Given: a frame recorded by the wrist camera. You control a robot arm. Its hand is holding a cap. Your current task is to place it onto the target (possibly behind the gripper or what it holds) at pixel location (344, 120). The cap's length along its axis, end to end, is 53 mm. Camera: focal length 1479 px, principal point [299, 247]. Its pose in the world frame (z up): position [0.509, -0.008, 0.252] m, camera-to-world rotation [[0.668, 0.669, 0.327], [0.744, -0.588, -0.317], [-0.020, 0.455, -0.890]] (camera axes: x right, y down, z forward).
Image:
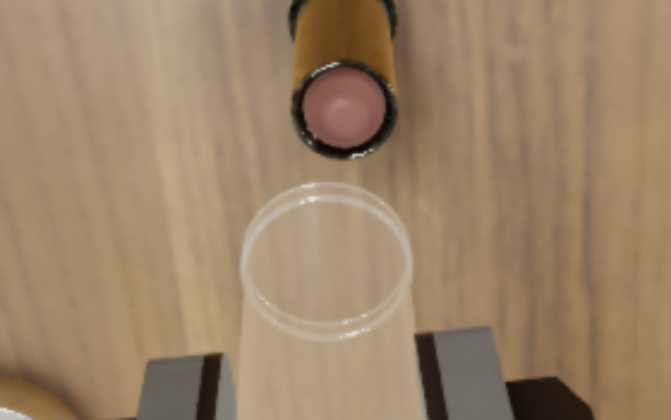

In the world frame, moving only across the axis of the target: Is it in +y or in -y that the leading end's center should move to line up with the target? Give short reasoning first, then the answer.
Move right ≈ 2.3 mm, along [0.66, 0.76, 0.00]
Move away from the camera ≈ 4.3 mm, along [0.76, -0.66, 0.00]
y: 2.3 × 0.76 + 4.3 × -0.66 = -1.1 mm
Final answer: -y
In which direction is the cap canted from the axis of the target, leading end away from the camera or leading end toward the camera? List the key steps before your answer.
If it were straight, the cap would be seen about 27° from end-on
It's seen about 32° from end-on
Its rear end leans 32 - 27 = 5° away from the camera, so its leading end points toward the camera
Final answer: toward
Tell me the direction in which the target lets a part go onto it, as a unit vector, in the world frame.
[0.00, 0.00, -1.00]
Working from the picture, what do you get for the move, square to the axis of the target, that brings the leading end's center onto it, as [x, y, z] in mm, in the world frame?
[4.7, -1.0, 0.0]
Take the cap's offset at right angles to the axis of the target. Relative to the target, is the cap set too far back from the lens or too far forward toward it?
Too far forward toward the lens, 4.3 mm.
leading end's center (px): [326, 254]
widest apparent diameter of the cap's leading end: 168 px
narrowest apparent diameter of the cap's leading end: 142 px
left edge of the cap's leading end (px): [242, 256]
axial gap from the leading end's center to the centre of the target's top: 48.6 mm
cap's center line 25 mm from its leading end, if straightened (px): [325, 379]
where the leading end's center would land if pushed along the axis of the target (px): [327, 91]
